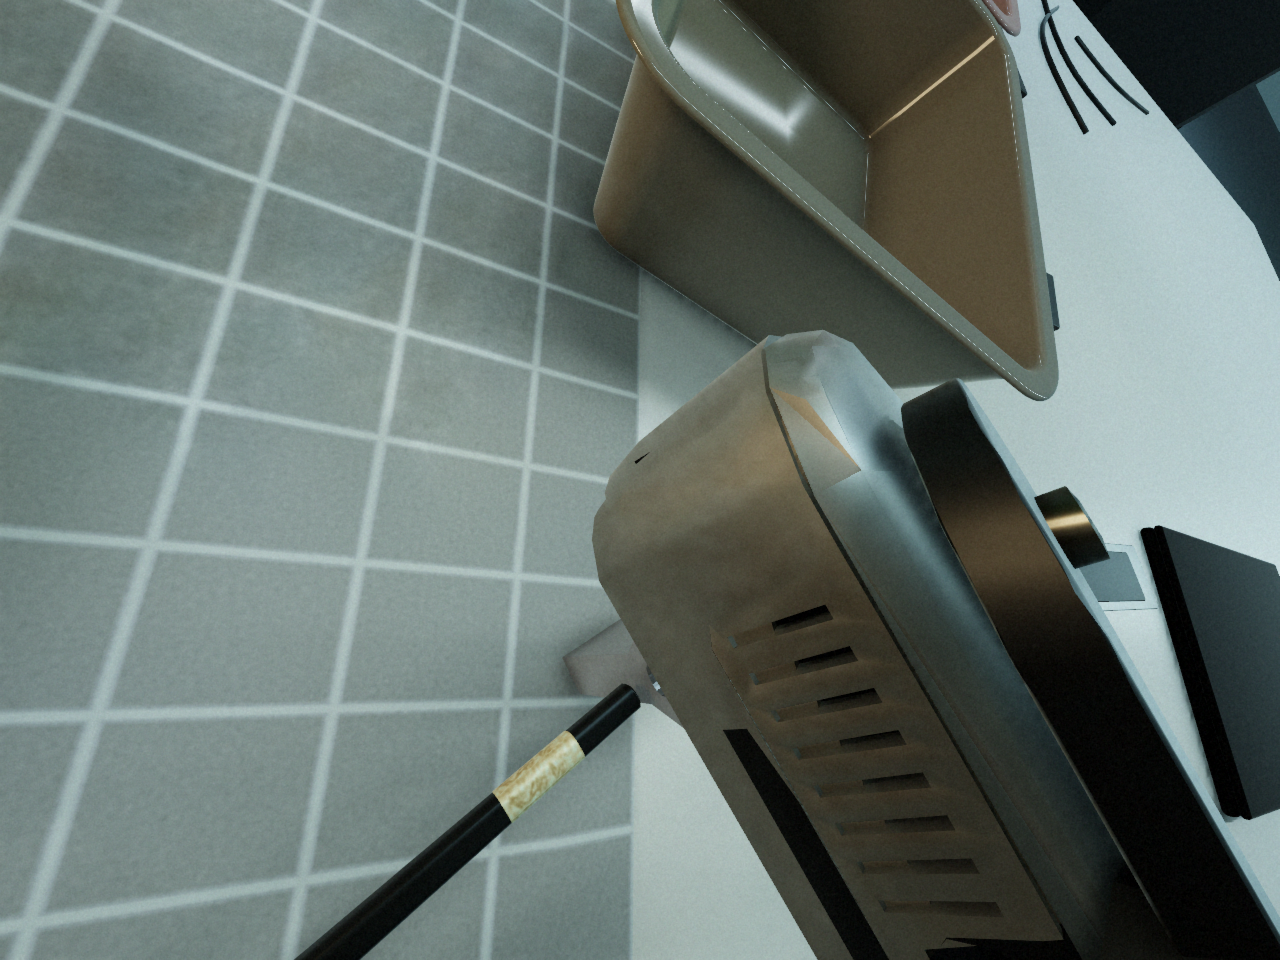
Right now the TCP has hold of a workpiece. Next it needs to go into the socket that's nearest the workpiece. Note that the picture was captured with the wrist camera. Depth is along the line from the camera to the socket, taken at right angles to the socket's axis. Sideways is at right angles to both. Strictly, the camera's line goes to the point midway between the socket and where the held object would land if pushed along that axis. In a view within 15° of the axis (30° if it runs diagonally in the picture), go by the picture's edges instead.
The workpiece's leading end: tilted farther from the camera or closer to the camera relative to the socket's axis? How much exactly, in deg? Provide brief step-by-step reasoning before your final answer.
If it were straight, the workpiece would be seen about 67° from end-on
It's seen about 72° from end-on
Its back end leans 72 - 67 = 5° farther from the camera, so its leading end points closer to the camera
Final answer: 5° closer

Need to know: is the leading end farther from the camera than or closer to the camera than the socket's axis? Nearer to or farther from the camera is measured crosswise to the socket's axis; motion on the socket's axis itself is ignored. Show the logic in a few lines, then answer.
Leading end at [632, 693], socket at [660, 680]
Gap along the axis ≈ 4.3 mm
Pushed straight in, it lands at [644, 684]
Its miss has a component of 15.4 px farther from the camera
Scale that way ≈ 1.7 px/mm
Offset = 15.4 / 1.7 = 9.1 mm
Final answer: Farther

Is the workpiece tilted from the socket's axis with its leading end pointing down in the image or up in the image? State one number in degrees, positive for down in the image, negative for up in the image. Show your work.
Leading end at [632, 693]
50 mm back along its center line: [458, 845]
If it were straight, that would be at [452, 833]
The difference has a component of 13.1 px down in the image
At about 5.07 px/mm, that's 13.1 / 5.07 = 2.6 mm
Its back end leans asin(2.6 / 50) = 3° that way, so its leading end points up in the image
Final answer: -3
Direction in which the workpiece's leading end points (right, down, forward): [0.73, -0.44, 0.51]
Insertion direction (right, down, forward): [0.74, -0.35, 0.57]
